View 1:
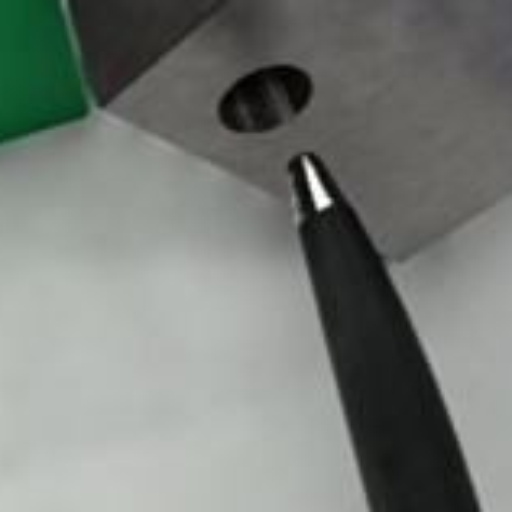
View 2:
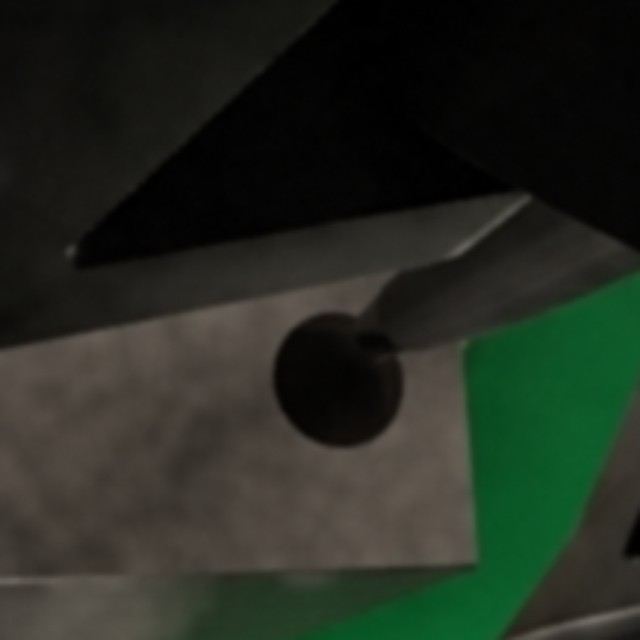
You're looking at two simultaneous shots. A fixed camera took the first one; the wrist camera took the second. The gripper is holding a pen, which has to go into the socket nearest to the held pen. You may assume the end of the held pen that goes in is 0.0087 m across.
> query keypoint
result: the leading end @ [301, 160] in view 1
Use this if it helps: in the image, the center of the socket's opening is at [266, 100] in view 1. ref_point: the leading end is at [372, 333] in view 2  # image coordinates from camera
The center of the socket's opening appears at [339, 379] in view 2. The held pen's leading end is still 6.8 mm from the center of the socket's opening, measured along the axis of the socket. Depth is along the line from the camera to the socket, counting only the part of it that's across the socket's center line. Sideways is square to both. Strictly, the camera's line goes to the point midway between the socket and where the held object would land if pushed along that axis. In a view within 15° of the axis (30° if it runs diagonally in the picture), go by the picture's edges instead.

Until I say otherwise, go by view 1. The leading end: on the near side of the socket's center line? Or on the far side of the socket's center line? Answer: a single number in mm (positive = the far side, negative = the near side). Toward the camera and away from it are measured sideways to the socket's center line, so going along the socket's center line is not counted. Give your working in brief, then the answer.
View 1: leading end at [301, 160], socket at [266, 100]
View 2: leading end at [372, 333], socket at [339, 379]
Let g be the gap along the axis, d the offset away from view 1's camera, and s the offset to the right in view 1
s ≈ 0.9 mm
In view 1 it looks 6.4 mm out along the axis: 0.8 g + 0.59 d = 6.4
In view 2 it looks -1.7 mm across the axis (down is positive): -0.66 d - 0.75 s = -1.7
Solving: g = 6.9 mm, d = 1.6 mm
Answer: 1.6
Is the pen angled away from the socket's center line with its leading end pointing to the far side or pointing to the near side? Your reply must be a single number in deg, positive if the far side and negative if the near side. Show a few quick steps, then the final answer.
Leading end at [301, 160]
30 mm back along its center line: [411, 465]
If it were straight, that would be at [412, 466]
The difference has a component of 1.0 px to the near side
At about 2.18 px/mm, that's 1.0 / 2.18 = 0.5 mm
Its rear end leans asin(0.5 / 30) = 1° that way, so its leading end points to the far side
Answer: 1
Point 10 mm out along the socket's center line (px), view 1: [300, 183]
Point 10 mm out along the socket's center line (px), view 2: [396, 348]
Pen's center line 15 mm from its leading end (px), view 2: [464, 285]
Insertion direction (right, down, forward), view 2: [-0.56, 0.29, 0.77]
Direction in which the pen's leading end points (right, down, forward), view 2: [-0.56, 0.28, 0.78]
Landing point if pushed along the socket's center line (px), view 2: [334, 355]
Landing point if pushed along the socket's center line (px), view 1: [278, 105]
